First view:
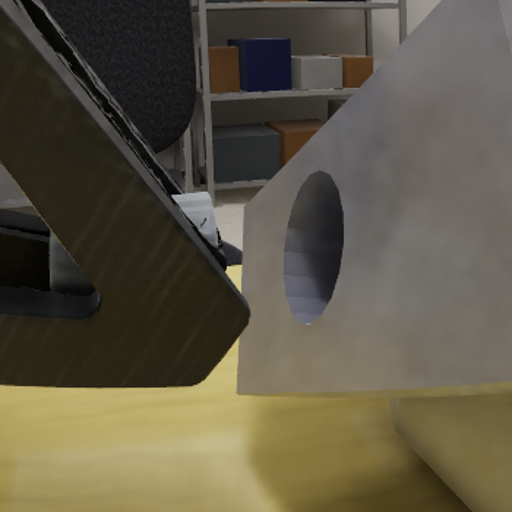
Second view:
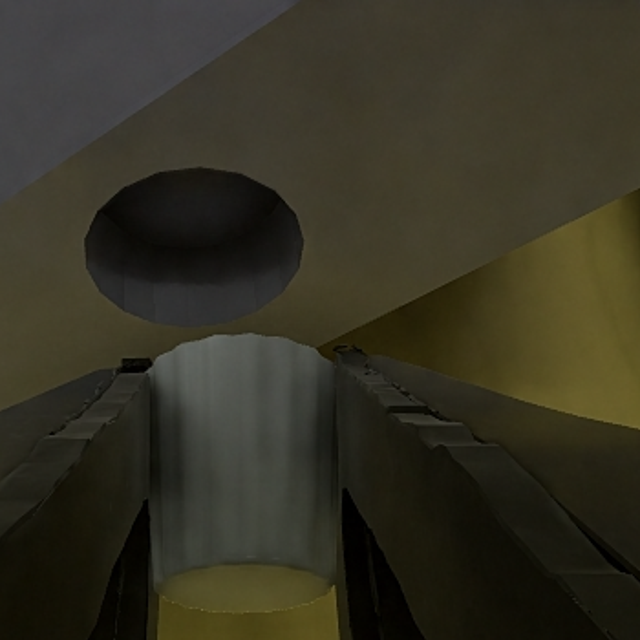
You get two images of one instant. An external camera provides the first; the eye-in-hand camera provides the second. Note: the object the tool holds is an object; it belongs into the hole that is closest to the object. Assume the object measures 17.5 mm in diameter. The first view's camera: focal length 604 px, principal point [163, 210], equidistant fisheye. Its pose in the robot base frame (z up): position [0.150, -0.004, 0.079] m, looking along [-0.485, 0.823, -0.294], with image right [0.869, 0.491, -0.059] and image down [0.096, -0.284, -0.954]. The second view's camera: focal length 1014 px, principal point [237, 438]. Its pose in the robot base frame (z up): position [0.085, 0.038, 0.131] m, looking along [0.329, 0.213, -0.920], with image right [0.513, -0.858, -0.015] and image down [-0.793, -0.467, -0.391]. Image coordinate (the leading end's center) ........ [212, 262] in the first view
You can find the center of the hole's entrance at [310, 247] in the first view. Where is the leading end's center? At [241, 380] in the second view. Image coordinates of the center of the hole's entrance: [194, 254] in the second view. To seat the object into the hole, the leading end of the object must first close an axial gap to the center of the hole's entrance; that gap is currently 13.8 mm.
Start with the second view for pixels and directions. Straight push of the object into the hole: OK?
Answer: Not yet. Swing the object's back end 3.8° to the right and 10.0° toward the viewer, pivoting on its leading end. Shift the object 0.33 cm to the left and 0.22 cm toward the viewer. Then push it straight in.
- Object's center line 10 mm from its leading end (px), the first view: [132, 265]
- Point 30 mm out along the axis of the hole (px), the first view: [84, 222]
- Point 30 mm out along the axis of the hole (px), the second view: [213, 529]
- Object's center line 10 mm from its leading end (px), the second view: [242, 484]
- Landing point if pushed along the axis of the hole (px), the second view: [230, 268]
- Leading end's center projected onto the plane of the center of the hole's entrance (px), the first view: [314, 271]
